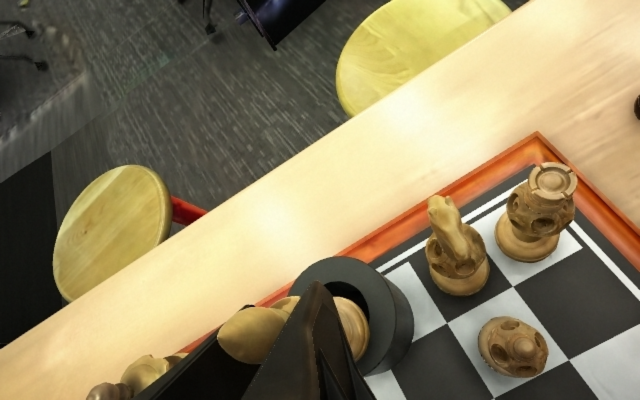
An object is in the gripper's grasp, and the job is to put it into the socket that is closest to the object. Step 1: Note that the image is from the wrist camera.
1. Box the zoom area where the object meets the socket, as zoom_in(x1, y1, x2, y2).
zoom_in(130, 120, 410, 400)
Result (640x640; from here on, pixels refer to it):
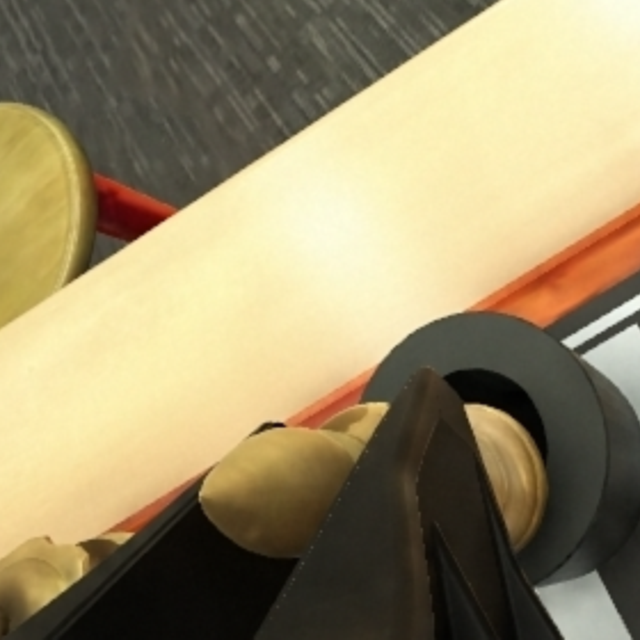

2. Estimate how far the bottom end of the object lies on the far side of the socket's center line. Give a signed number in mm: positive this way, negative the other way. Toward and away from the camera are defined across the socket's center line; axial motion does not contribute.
-2.6

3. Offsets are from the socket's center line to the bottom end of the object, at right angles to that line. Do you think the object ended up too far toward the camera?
Yes

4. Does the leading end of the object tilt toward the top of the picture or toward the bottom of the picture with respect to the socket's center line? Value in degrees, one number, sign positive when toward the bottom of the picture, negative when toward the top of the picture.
-4

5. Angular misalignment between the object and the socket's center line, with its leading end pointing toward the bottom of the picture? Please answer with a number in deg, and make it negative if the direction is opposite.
-4

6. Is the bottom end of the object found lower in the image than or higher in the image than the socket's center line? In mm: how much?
lower, 6.8 mm

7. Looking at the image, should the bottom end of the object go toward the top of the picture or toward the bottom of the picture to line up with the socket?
up

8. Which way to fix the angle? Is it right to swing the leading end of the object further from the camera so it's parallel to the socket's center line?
no

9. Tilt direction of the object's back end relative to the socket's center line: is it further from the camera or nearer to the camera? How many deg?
nearer, 2°
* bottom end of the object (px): (473, 483)
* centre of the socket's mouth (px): (471, 446)
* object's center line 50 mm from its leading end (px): (365, 493)
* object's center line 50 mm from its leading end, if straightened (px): (360, 468)
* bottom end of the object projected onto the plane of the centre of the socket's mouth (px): (477, 483)
